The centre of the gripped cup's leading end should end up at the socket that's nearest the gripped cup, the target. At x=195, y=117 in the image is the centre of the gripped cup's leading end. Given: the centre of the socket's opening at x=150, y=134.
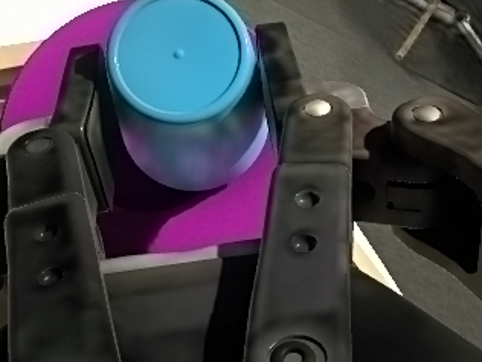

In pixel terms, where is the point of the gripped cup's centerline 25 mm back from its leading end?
x=188, y=92
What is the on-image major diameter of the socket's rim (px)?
157
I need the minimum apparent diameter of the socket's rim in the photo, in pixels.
149
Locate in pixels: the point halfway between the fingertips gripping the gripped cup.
x=184, y=66
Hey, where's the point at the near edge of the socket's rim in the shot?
x=174, y=207
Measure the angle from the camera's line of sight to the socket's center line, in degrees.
16
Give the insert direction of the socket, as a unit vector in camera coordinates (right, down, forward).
[-0.02, 0.27, 0.96]
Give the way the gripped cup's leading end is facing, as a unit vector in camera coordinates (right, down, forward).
[-0.01, 0.25, 0.97]
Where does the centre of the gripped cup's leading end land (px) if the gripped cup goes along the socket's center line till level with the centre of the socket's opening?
x=196, y=120
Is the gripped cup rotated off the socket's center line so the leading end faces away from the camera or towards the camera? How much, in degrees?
1 degree away
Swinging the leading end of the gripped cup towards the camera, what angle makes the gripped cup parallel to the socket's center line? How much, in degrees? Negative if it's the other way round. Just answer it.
1
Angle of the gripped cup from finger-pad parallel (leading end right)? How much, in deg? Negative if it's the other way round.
-1
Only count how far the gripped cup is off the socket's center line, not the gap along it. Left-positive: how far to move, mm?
13 mm
